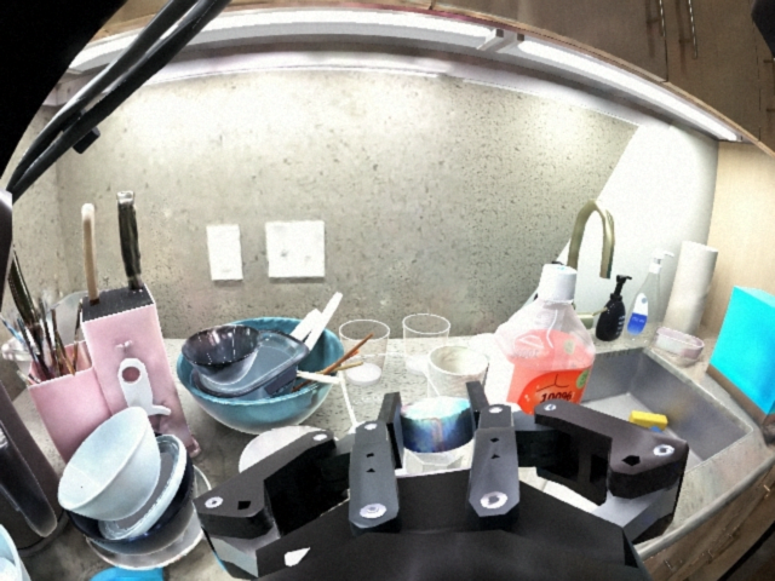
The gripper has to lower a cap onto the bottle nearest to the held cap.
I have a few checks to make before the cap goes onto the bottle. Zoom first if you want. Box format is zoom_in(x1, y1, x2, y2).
zoom_in(380, 380, 510, 510)
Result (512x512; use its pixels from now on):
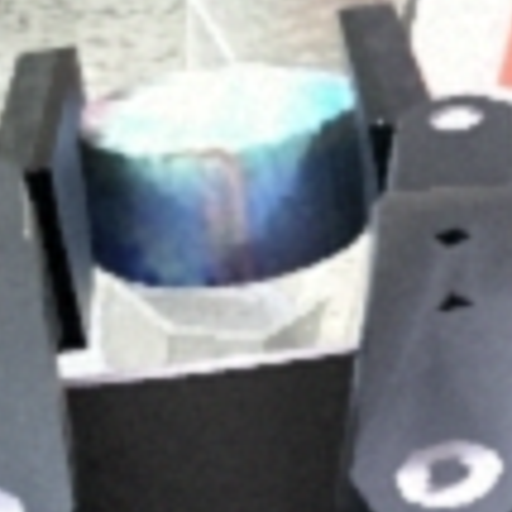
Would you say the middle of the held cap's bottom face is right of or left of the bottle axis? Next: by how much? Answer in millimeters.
Right, 0.6 mm
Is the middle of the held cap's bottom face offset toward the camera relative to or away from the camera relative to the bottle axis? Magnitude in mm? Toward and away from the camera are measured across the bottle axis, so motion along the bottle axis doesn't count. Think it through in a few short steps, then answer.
Lower end at [228, 230], bottle at [218, 259]
Gap along the axis ≈ 8.2 mm
Pushed straight on, it lands at [220, 279]
Its miss has a component of 19.1 px toward the camera
Scale that way ≈ 5.62 px/mm
Offset = 19.1 / 5.62 = 3.4 mm
=> Toward, 3.4 mm
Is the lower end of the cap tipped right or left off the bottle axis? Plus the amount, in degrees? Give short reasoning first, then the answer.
Lower end at [228, 230]
10 mm back along its center line: [219, 151]
If it were straight, that would be at [238, 166]
The difference has a component of 21.7 px left
At about 8.8 px/mm, that's 21.7 / 8.8 = 2.5 mm
Its back end leans asin(2.5 / 10) = 14° that way, so its lower end points right
=> Right, 14 deg
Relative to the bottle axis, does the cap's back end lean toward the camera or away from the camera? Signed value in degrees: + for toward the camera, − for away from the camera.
-20
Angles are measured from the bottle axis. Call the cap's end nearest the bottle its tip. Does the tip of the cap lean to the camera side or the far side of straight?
It leans to the camera side, by 20°.
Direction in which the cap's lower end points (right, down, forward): [0.14, 0.99, -0.04]
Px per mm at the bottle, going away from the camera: 5.5
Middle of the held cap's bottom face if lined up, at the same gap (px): [226, 211]
